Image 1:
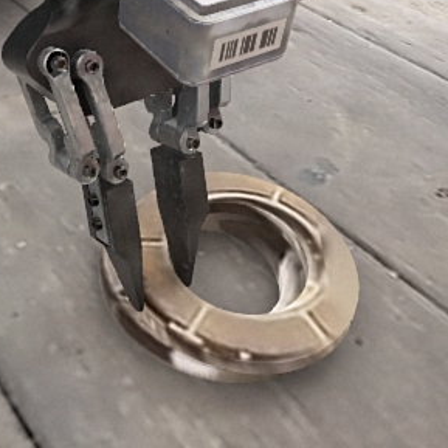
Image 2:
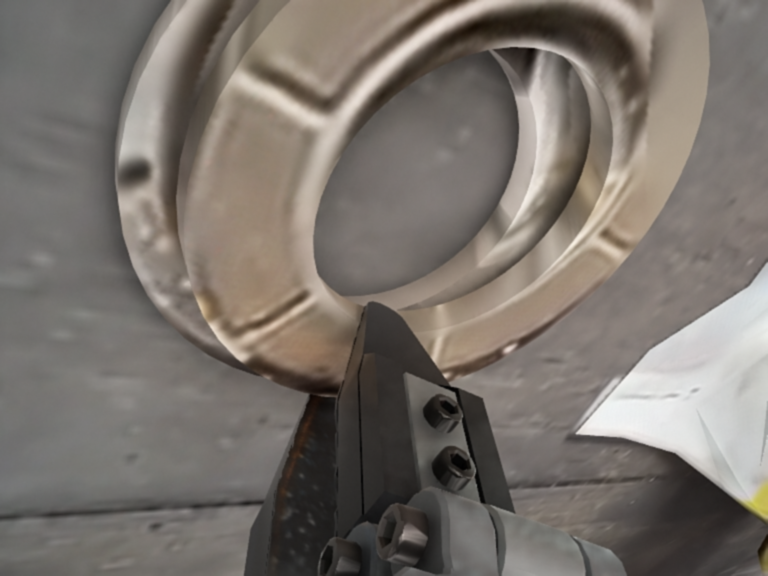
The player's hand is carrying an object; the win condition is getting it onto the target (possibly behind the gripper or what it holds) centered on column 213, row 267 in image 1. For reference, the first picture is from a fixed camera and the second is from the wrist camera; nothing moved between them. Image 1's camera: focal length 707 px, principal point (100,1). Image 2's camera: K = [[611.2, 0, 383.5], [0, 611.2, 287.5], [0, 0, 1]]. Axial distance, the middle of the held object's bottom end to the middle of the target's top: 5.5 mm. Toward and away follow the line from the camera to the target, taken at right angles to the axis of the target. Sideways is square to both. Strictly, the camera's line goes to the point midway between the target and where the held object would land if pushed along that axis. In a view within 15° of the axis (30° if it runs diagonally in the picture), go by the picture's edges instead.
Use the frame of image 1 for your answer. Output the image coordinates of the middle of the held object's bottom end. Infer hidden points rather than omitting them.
(234,264)
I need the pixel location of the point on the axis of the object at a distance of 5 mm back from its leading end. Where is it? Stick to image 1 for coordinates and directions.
(236,256)
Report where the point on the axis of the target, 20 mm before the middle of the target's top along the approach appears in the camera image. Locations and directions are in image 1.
(220,234)
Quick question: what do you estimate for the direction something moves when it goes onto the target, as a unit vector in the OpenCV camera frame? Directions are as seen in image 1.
[-0.08, 0.90, 0.43]
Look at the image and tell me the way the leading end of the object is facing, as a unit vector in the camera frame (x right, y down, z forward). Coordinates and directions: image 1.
[-0.05, 0.87, 0.49]
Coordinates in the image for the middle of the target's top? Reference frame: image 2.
(401,193)
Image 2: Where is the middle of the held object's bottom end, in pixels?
(454,192)
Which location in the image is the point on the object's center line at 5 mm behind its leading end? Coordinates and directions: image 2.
(466,207)
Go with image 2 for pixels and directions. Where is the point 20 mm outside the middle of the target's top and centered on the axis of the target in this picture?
(448,249)
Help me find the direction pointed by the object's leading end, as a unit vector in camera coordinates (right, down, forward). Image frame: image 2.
[-0.38, -0.64, 0.66]
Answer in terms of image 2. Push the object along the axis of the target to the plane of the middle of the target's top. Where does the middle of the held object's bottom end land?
(441,179)
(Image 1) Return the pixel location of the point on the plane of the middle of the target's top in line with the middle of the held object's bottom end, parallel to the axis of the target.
(232,273)
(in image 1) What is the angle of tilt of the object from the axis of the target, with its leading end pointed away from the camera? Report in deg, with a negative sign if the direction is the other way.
3.8
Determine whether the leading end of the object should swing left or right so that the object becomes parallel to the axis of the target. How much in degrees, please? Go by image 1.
Left, 0.5°
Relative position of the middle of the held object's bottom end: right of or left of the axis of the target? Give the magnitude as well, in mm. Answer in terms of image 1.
Right, 8.7 mm
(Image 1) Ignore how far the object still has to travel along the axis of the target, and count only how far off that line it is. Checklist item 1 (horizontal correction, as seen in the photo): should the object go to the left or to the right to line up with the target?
Left
